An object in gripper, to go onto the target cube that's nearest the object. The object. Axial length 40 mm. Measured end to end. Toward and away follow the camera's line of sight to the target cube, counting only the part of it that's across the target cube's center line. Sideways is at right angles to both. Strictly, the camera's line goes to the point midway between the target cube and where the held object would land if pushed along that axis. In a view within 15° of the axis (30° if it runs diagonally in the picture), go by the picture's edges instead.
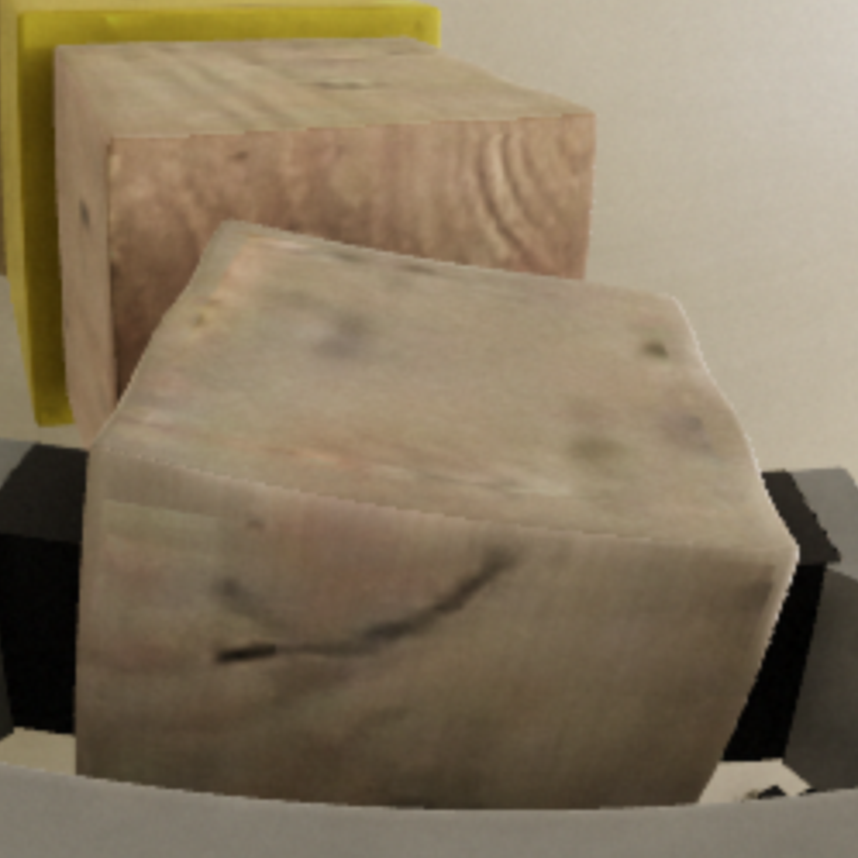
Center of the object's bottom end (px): x=413, y=456
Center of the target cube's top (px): x=365, y=368
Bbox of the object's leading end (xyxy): [178, 215, 678, 646]
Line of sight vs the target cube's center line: 32.6°
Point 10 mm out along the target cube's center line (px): x=404, y=412
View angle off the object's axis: 30.3°
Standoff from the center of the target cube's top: 11.8 mm
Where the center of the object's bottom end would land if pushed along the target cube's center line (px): x=367, y=401
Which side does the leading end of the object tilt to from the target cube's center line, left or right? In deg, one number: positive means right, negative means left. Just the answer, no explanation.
+19.8
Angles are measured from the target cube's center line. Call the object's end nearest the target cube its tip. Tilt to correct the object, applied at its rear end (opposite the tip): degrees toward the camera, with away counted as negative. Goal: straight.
-14.6°
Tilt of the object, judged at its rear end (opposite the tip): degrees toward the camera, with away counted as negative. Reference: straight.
14.6°
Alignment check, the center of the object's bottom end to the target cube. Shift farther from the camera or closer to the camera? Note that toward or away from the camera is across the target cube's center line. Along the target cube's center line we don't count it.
Closer
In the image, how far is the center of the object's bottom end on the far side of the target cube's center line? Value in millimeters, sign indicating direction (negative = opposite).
+3.2
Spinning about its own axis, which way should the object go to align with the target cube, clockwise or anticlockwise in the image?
It should go anticlockwise.
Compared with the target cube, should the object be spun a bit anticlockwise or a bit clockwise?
anticlockwise
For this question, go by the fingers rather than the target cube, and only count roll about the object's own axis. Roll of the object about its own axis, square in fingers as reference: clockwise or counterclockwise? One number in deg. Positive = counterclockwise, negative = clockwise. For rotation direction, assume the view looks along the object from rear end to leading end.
-8.3
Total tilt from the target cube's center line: 24.4°
